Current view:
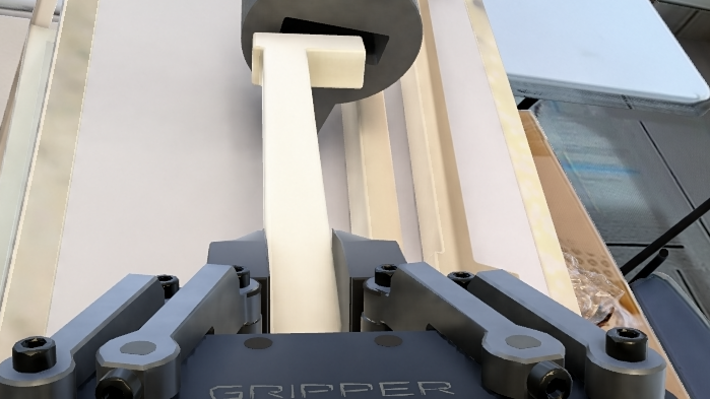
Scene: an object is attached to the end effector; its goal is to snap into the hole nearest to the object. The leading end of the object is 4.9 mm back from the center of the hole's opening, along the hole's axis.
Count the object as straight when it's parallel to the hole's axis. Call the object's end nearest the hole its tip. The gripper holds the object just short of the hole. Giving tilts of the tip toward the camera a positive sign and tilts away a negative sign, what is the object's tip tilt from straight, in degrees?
-20°

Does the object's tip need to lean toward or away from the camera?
It needs to lean toward the camera.
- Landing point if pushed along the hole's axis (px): (306, 44)
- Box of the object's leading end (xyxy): [251, 31, 362, 72]

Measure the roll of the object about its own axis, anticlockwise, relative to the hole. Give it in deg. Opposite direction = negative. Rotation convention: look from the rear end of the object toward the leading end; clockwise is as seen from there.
11

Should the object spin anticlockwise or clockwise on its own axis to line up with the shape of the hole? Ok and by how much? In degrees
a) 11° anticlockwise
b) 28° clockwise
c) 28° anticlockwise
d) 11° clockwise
d

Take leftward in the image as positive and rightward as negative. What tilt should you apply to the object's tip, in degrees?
-2°

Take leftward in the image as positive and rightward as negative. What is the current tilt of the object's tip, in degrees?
2°
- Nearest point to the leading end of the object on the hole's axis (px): (333, 50)

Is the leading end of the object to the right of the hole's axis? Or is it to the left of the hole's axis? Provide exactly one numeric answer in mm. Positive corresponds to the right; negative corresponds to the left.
-10

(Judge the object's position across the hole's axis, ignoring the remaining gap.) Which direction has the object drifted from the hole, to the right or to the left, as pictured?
It has drifted to the left.
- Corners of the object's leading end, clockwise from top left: (253, 31), (362, 35), (358, 72), (251, 69)
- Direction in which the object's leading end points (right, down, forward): [-0.05, -0.44, 0.90]
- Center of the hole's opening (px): (332, 41)
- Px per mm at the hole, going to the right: 2.5

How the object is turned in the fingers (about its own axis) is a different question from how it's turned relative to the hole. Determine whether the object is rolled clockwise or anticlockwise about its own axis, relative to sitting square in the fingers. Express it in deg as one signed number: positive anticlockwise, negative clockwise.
-2
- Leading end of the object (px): (306, 52)
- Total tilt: 20°
